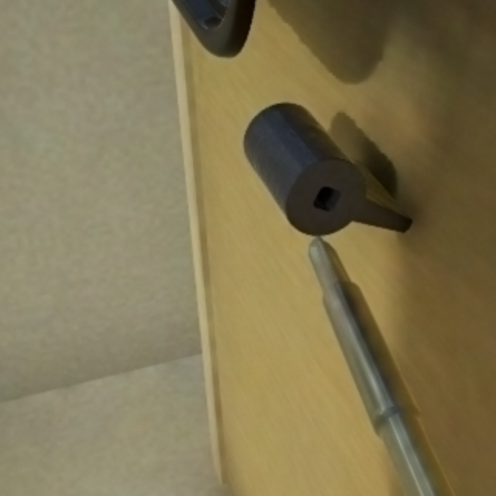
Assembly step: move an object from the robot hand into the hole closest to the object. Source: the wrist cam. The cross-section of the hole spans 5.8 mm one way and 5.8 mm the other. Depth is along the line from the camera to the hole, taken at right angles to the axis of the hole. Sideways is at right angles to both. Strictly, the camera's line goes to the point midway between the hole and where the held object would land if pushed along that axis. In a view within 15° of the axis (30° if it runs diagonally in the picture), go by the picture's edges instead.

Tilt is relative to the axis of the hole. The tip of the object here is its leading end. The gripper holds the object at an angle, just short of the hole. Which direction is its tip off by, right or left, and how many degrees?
Right, 6 degrees
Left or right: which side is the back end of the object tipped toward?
Left
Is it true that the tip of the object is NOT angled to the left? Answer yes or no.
yes
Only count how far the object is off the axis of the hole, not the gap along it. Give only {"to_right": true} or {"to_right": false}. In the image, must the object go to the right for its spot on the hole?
{"to_right": true}
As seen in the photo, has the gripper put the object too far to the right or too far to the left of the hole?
It has put it too far to the left.
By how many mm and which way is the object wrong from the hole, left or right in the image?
7 mm left
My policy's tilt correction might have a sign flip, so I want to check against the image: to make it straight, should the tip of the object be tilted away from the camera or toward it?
The tip should be tilted toward the camera.
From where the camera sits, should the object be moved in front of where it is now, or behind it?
behind
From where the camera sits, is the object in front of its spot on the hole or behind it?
in front
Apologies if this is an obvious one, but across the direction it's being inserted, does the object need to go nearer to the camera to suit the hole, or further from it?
further
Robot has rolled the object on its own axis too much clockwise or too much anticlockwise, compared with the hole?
clockwise
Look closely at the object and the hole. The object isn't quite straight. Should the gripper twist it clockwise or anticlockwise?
anticlockwise
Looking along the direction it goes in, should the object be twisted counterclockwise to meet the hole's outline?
Yes.
